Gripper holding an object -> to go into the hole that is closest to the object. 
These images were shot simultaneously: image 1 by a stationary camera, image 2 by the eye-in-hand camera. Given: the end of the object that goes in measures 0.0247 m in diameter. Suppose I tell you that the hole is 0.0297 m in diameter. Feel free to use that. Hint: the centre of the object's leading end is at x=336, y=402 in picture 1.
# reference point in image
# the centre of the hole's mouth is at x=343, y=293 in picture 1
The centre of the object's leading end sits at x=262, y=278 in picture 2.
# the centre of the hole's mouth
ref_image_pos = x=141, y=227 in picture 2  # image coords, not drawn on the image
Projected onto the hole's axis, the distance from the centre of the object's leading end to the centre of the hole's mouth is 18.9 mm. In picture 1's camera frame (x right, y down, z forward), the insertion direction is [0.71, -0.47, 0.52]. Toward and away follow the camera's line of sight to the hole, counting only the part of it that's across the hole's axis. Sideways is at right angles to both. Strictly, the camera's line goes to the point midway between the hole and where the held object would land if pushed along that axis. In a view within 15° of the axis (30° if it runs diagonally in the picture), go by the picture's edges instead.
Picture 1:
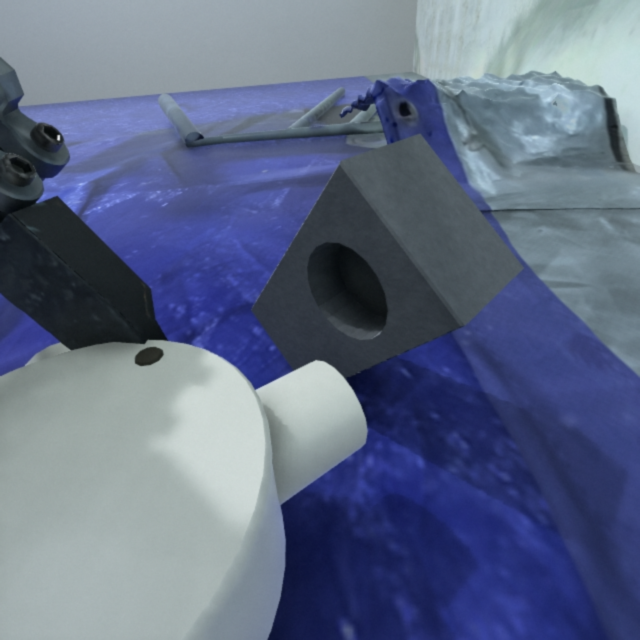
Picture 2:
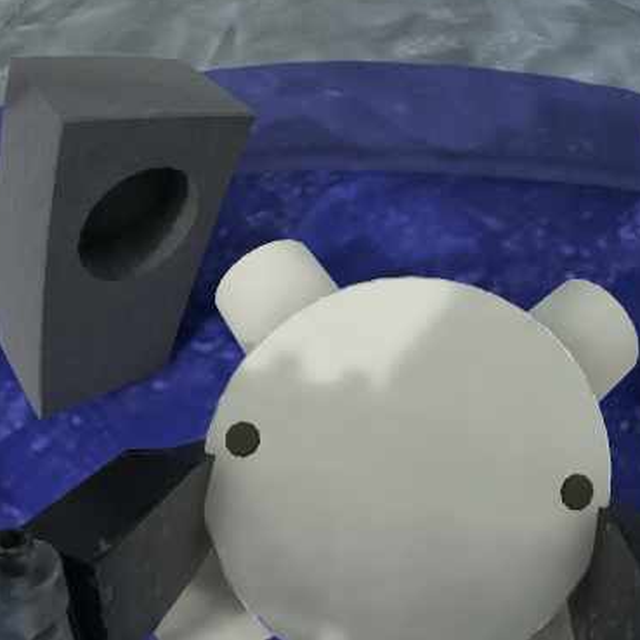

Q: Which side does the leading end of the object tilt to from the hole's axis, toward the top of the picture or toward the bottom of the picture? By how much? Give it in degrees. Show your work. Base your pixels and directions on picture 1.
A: Leading end at x=336, y=402
50 mm back along its center line: x=132, y=523
If it were straight, that would be at x=151, y=564
The difference has a component of 42.3 px toward the top of the picture
At about 5.38 px/mm, that's 42.3 / 5.38 = 7.9 mm
Its rear end leans asin(7.9 / 50) = 9° that way, so its leading end points toward the bottom of the picture
Final answer: 9° down
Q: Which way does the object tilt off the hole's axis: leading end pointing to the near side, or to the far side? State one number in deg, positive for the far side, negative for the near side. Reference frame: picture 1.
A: -3
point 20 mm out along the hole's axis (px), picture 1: x=289, y=328
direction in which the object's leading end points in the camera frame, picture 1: [0.81, -0.36, 0.46]
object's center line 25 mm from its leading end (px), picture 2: x=321, y=363
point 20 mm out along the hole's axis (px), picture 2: x=193, y=288
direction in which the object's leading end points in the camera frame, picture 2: [-0.53, -0.74, 0.42]
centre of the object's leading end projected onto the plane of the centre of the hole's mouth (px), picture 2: x=214, y=229
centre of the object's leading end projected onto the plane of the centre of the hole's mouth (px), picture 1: x=381, y=363
